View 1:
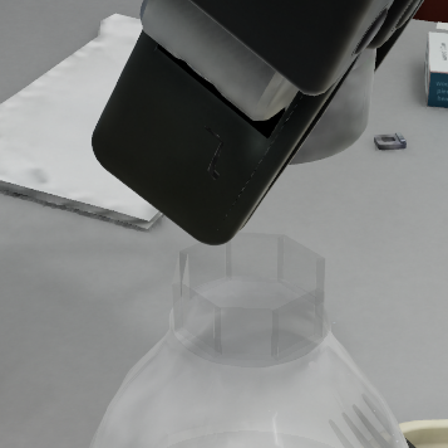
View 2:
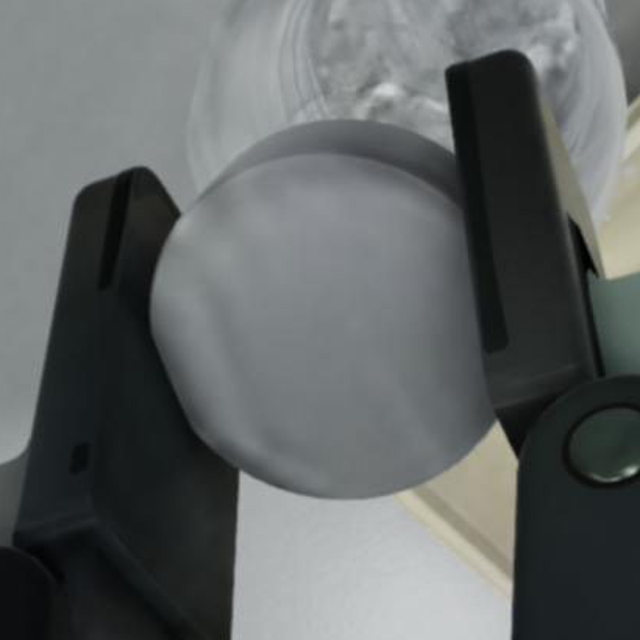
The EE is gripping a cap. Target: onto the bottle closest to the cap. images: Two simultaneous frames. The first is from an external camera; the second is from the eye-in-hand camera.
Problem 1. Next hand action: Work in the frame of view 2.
Tilt the cap's back end 3 degrees toward the top of the picture, pivoting on its leading end. Shift the cap 2 mm left. Then slide it straight on.
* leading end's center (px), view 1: [262, 113]
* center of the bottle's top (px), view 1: [250, 271]
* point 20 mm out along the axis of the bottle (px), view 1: [251, 149]
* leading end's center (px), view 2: [354, 284]
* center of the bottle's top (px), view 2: [366, 213]
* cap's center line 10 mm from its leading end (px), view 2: [336, 327]
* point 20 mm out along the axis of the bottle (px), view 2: [341, 265]
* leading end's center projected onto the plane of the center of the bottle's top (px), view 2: [384, 217]
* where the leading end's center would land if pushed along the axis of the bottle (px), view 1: [260, 267]
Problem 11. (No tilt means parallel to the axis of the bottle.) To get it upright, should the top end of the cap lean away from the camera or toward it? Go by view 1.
away
